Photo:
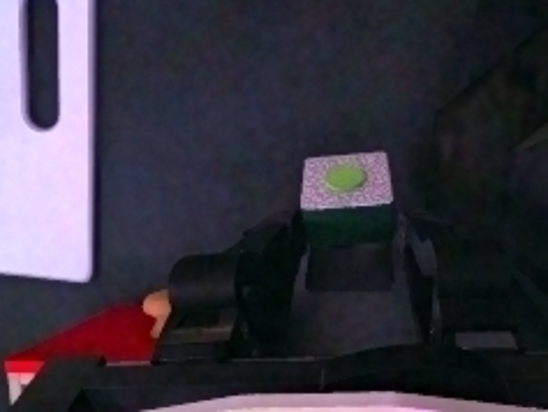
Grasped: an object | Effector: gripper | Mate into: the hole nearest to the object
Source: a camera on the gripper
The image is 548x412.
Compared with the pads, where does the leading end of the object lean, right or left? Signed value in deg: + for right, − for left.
0.2
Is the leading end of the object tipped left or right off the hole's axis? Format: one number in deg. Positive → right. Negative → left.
3.2
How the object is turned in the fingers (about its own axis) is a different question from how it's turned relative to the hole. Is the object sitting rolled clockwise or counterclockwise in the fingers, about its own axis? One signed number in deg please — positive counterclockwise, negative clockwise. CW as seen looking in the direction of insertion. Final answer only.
2.2
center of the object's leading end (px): (350, 217)
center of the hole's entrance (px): (350, 258)
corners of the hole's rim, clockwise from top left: (312, 229), (391, 229), (395, 292), (303, 291)
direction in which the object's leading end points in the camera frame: [0.09, 0.73, 0.68]
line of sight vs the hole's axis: 44.5°
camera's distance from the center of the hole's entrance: 20.5 cm
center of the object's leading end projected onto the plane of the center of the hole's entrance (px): (351, 253)
